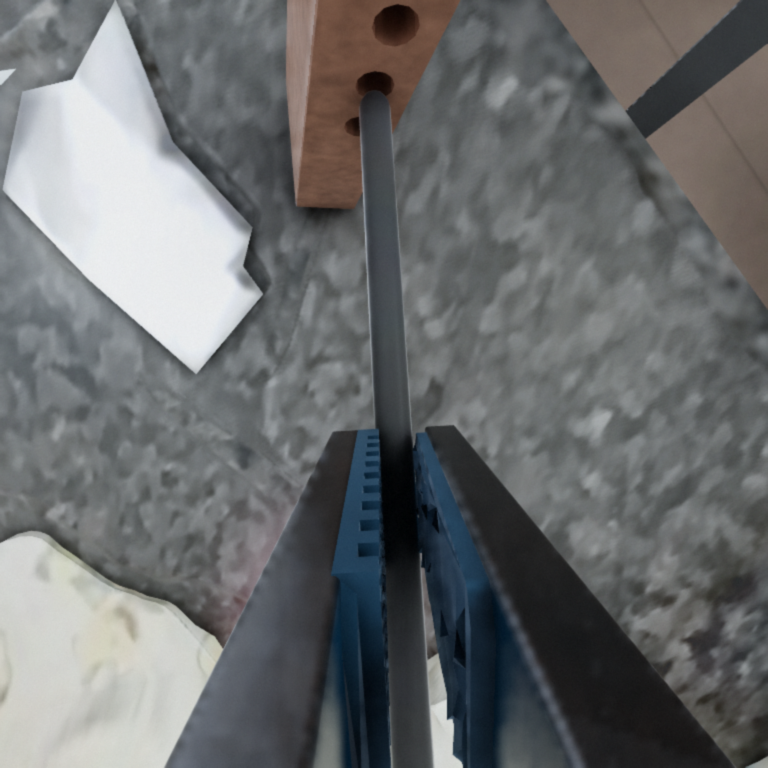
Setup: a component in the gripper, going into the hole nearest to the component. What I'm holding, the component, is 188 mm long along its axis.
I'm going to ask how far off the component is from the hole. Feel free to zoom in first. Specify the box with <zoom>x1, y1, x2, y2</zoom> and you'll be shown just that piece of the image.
<zoom>250, 0, 490, 240</zoom>
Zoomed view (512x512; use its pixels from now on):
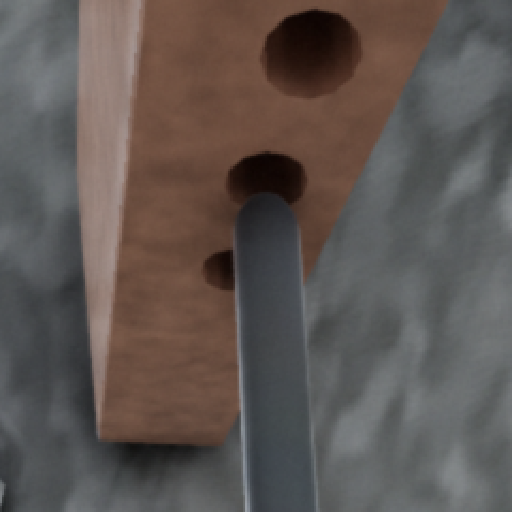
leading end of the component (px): (265, 217)
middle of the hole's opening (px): (266, 183)
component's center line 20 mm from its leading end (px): (274, 373)
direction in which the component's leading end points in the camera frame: [-0.05, -0.98, 0.18]
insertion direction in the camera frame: [-0.06, -0.99, -0.11]
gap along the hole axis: 1.6 mm
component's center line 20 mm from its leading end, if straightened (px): (275, 402)
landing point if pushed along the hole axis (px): (264, 202)
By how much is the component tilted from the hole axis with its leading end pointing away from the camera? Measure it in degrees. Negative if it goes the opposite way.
16
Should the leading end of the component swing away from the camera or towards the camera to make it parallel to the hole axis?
towards
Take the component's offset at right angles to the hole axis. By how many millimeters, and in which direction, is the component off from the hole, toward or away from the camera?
2.9 mm away from the camera
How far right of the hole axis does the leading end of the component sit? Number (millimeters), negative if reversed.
-0.4
